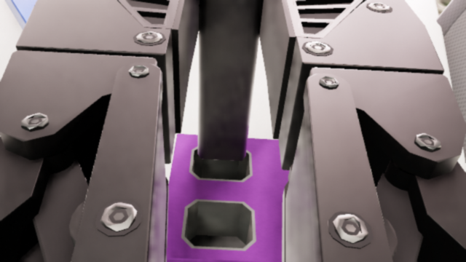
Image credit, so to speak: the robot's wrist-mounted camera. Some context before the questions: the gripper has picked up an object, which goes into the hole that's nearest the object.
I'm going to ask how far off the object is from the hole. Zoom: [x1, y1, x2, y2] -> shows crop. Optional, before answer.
[90, 0, 350, 260]
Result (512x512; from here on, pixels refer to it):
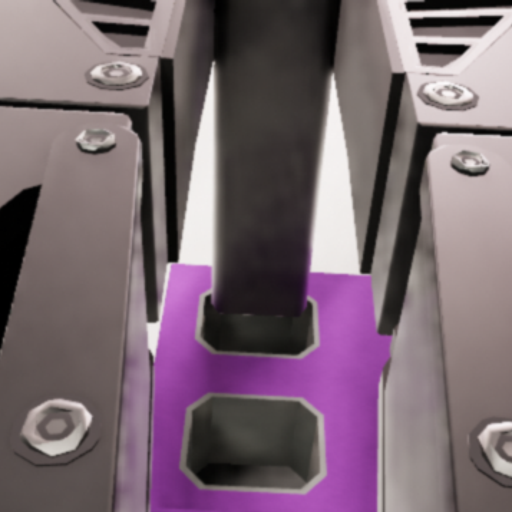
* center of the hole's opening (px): [258, 319]
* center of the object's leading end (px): [258, 299]
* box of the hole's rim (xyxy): [201, 287, 314, 355]
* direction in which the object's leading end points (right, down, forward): [-0.06, 0.78, 0.63]
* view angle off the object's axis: 48°
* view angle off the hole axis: 46°
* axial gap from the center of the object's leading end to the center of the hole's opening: 1.5 mm
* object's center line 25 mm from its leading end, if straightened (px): [266, 206]
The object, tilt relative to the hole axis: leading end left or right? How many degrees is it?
1° right
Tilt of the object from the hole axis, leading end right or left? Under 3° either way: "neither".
neither
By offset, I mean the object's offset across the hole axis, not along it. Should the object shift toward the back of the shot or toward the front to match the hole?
Toward the front
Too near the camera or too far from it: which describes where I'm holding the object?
Too far from it.
